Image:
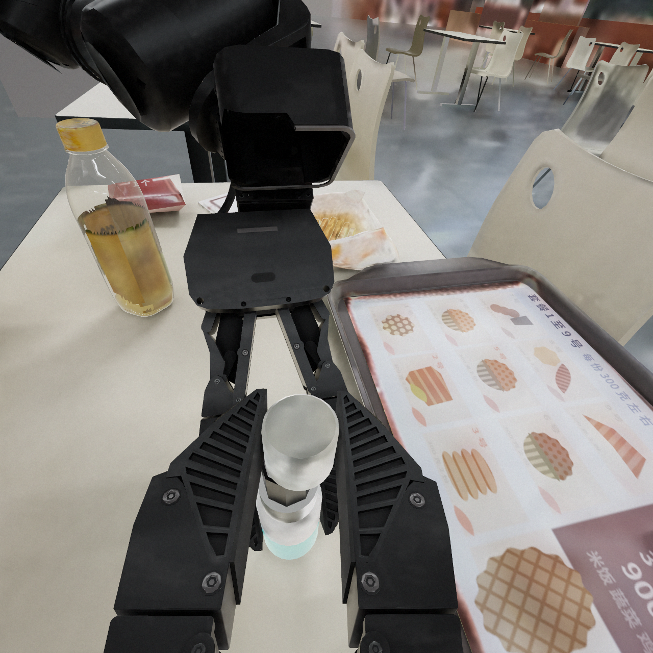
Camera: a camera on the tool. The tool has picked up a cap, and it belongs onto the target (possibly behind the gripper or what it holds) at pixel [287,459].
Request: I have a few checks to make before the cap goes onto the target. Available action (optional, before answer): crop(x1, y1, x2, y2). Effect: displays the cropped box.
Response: crop(230, 380, 360, 510)
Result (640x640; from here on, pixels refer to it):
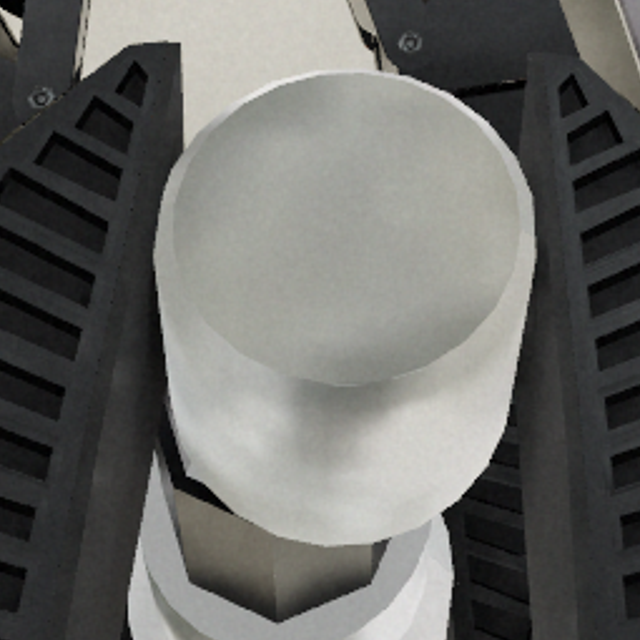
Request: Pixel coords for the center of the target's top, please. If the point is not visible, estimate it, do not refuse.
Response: [281, 391]
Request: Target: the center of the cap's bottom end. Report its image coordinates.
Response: [342, 370]
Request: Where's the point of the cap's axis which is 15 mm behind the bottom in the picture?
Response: [345, 285]
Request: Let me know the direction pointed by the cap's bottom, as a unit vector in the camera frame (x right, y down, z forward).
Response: [-0.07, 0.73, 0.68]
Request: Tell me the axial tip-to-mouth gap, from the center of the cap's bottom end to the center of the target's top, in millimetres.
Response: 7.8
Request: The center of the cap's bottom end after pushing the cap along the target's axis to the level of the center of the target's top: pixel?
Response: [342, 408]
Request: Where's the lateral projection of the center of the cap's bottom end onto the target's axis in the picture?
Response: [279, 352]
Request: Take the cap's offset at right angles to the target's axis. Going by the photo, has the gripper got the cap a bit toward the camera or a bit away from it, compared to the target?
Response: A bit toward the camera, 2.0 mm.
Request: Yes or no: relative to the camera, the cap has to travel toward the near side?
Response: No
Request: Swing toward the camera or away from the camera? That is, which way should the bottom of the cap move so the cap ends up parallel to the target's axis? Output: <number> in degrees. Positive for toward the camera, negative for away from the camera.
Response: -1.0
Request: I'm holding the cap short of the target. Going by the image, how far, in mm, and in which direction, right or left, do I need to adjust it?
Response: 5.6 mm, left
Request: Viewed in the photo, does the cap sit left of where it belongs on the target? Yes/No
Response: No
